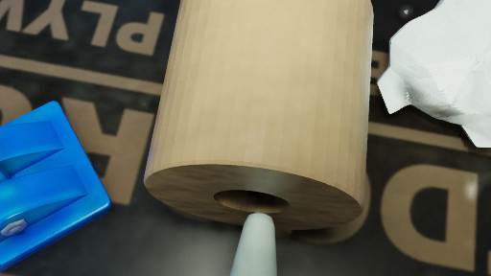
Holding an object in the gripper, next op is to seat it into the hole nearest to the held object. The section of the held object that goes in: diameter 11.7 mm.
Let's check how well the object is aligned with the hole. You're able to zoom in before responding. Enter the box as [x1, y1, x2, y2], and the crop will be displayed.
[190, 96, 370, 276]
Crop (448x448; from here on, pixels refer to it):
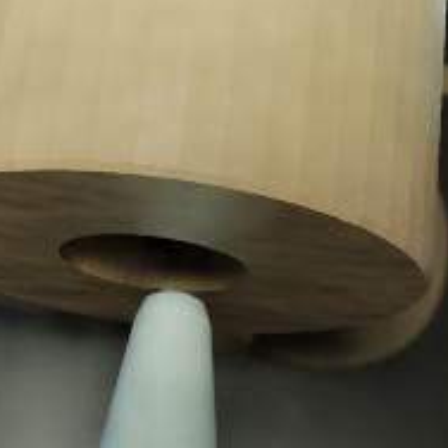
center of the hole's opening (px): [154, 264]
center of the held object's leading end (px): [175, 294]
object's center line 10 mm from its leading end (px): [163, 409]
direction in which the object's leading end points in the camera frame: [0.12, -0.92, 0.38]

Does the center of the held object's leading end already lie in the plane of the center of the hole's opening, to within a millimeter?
yes
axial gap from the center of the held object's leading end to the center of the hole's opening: 0.3 mm
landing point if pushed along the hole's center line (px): [176, 291]
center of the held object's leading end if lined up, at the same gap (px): [153, 267]

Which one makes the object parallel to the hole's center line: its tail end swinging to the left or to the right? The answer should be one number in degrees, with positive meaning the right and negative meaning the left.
-1

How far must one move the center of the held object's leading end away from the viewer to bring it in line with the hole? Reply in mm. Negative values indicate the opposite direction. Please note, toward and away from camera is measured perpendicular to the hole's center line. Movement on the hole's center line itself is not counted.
-7.7

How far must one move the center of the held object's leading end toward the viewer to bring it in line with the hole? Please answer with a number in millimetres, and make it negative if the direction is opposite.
7.7

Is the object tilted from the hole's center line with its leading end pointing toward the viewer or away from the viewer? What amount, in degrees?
0°
